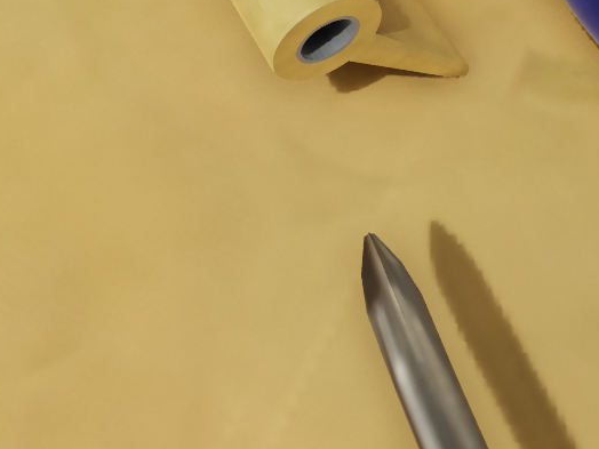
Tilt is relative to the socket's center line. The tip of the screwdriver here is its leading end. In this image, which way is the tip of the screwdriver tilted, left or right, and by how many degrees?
Right, 8.3 degrees
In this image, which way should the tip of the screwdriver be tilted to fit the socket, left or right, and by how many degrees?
Left, 8.3 degrees
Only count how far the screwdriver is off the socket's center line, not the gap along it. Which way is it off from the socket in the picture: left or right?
Left
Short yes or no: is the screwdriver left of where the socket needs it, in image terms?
Yes
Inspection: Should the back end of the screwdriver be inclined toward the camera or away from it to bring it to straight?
The back end should be inclined 12.1° away from the camera.
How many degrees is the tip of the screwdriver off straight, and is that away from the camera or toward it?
12.1°, away from the camera
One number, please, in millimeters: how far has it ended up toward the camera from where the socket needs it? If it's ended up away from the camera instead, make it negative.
+6.1 mm
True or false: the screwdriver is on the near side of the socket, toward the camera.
True
